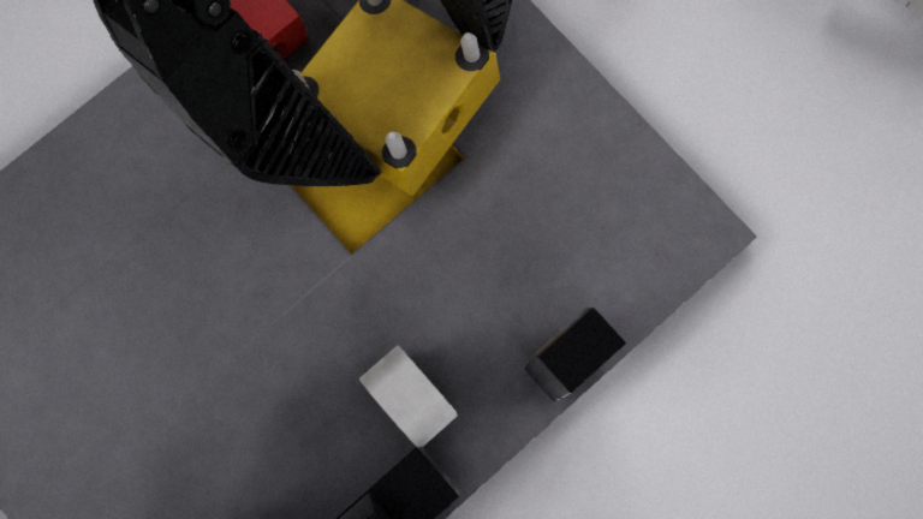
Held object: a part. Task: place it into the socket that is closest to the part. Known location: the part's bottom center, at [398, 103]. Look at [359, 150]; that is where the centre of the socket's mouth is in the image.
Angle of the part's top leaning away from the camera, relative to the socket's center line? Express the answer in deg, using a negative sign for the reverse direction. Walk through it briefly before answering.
Bottom at [398, 103]
30 mm back along its center line: [379, 55]
If it were straight, that would be at [390, 66]
The difference has a component of 14.6 px farther from the camera
At about 3.36 px/mm, that's 14.6 / 3.36 = 4.3 mm
Its top leans asin(4.3 / 30) = 8° that way, so its bottom points closer to the camera
Final answer: +8
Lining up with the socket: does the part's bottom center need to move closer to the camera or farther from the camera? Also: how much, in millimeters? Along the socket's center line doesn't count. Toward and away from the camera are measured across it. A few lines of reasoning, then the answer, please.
Bottom at [398, 103], socket at [359, 150]
Gap along the axis ≈ 5.4 mm
Pushed straight in, it lands at [399, 108]
Its miss has a component of 29.5 px farther from the camera
Scale that way ≈ 3.04 px/mm
Offset = 29.5 / 3.04 = 9.7 mm
Final answer: closer, 9.7 mm
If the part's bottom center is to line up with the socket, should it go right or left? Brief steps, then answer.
Bottom at [398, 103], socket at [359, 150]
Gap along the axis ≈ 5.4 mm
Pushed straight in, it lands at [399, 108]
Its miss has a component of 50.0 px right
Scale that way ≈ 3.18 px/mm
Offset = 50.0 / 3.18 = 15.7 mm
Final answer: left
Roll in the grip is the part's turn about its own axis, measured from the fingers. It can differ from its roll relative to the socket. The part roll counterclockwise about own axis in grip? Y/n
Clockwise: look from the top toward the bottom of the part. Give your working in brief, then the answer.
Across its bottom, its midline runs from [354, 160] to [441, 47]
Square in the fingers, that would run from [348, 155] to [448, 51]
So it's rolled about 7° counterclockwise
Final answer: yes
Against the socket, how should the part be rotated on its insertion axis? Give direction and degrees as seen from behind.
Clockwise 13°
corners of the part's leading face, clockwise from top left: [384, 14], [500, 81], [413, 198], [298, 123]
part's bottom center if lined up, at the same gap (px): [357, 145]
